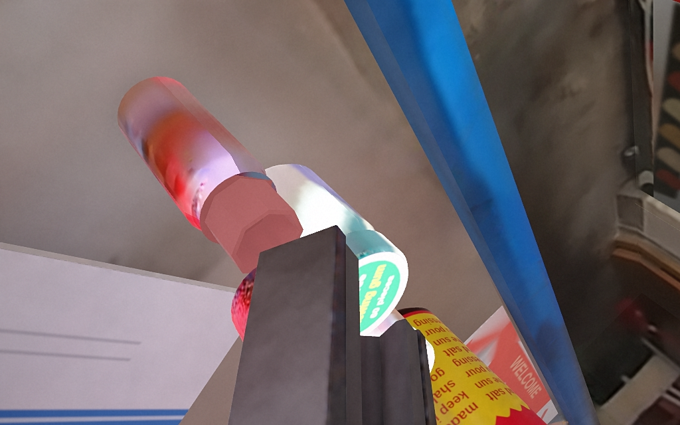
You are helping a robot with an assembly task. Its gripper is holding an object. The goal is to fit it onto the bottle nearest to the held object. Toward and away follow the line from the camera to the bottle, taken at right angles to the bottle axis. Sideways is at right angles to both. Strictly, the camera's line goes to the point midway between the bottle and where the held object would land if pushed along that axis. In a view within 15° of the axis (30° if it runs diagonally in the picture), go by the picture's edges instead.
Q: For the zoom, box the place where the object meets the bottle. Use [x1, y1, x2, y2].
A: [120, 140, 360, 380]
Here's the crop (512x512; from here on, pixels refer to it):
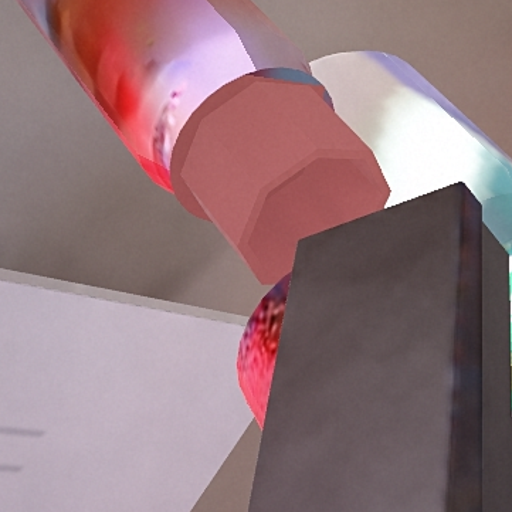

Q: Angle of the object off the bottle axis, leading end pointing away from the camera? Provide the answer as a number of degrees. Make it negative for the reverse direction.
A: 11

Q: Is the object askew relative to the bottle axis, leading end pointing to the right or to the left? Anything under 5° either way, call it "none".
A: none

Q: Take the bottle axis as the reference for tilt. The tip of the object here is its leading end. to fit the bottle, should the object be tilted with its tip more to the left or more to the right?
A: left

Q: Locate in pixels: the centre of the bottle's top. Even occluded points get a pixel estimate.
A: (316, 218)

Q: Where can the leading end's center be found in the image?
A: (346, 338)

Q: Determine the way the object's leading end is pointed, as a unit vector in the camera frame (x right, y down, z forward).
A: [-0.45, -0.45, 0.77]

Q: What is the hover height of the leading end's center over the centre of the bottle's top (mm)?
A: 18.5

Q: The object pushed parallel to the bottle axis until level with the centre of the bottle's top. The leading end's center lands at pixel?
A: (276, 253)

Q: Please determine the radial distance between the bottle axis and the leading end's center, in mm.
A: 7.1
